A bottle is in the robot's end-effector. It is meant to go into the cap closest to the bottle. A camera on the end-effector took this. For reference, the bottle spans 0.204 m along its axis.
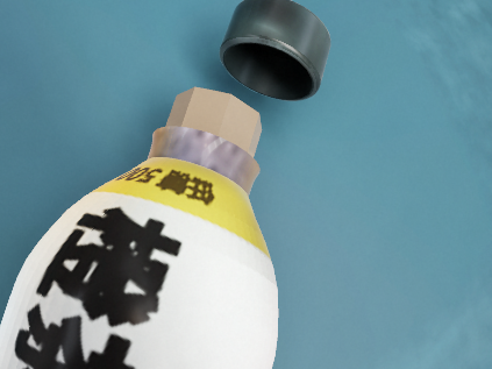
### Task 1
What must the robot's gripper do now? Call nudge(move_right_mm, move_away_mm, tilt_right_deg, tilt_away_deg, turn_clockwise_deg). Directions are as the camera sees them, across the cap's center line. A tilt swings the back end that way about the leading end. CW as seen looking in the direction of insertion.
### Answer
nudge(8.7, -0.2, -3, 0, 0)

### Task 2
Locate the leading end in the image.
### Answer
[219, 112]

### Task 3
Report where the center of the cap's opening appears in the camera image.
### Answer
[268, 72]

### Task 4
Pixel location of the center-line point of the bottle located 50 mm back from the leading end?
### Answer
[158, 288]

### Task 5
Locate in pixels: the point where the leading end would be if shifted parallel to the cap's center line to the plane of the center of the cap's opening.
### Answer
[238, 61]

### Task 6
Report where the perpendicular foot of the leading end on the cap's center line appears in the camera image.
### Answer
[250, 124]
